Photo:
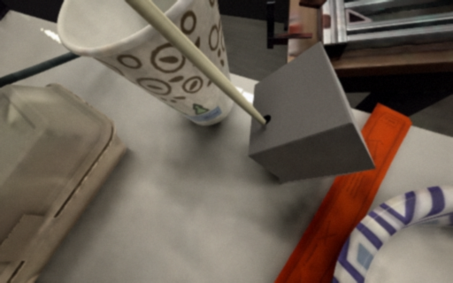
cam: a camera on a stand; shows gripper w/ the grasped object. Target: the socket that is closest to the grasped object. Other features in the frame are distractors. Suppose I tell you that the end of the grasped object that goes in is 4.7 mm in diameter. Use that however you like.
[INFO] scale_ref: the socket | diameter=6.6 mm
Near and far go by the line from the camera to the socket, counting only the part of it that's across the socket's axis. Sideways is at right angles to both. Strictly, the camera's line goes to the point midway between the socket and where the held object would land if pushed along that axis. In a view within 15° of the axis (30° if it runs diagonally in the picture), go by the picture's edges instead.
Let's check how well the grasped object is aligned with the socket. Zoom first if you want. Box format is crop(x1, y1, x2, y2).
crop(210, 70, 310, 170)
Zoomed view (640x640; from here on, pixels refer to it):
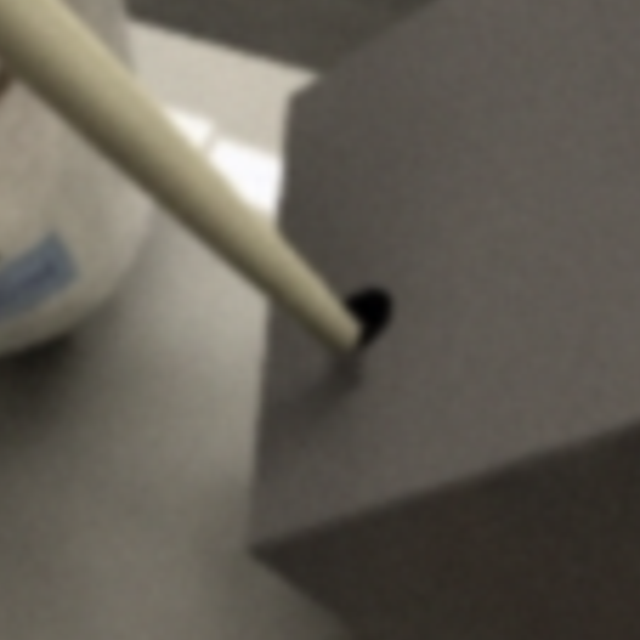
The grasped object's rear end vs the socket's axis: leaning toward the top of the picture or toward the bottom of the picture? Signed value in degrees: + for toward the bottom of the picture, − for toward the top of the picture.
-1
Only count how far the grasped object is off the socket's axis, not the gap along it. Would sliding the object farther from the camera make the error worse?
No
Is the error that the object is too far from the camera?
No
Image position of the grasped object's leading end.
x=347, y=341
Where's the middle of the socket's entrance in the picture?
x=356, y=322
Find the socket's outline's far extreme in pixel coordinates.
x=338, y=306
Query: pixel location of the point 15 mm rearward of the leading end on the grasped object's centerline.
x=222, y=218
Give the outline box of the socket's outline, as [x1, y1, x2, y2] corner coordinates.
[322, 288, 392, 357]
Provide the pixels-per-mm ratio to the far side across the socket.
7.5
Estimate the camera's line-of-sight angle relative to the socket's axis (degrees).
53
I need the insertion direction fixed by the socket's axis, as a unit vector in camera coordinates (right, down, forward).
[0.70, 0.49, 0.52]
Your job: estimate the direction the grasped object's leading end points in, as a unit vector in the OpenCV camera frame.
[0.70, 0.50, 0.52]
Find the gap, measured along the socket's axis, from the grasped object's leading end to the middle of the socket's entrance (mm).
2.1
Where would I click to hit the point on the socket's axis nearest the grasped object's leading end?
x=340, y=307
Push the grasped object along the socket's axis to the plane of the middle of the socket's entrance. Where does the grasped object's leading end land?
x=363, y=356
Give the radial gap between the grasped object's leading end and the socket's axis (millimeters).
4.0
